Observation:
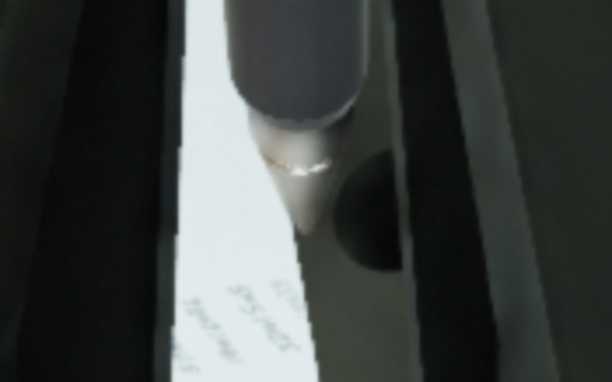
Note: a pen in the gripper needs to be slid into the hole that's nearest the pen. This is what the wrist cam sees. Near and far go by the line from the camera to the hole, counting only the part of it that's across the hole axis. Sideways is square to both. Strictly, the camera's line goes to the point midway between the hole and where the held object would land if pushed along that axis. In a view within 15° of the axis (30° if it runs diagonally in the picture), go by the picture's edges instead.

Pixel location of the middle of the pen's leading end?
x=305, y=230

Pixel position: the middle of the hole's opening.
x=396, y=208

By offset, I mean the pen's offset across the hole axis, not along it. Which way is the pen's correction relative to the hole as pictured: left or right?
Right

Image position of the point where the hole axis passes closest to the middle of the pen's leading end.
x=390, y=201

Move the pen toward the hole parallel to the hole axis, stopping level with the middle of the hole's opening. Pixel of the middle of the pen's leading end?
x=311, y=236

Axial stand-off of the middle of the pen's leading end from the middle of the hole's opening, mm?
1.4 mm

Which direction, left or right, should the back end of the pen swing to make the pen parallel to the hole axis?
Left

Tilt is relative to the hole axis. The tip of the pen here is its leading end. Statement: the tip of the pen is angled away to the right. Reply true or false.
false

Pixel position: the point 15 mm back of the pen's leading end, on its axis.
x=301, y=135

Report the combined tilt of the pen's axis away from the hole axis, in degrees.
22

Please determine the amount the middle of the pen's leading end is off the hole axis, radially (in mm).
8.0
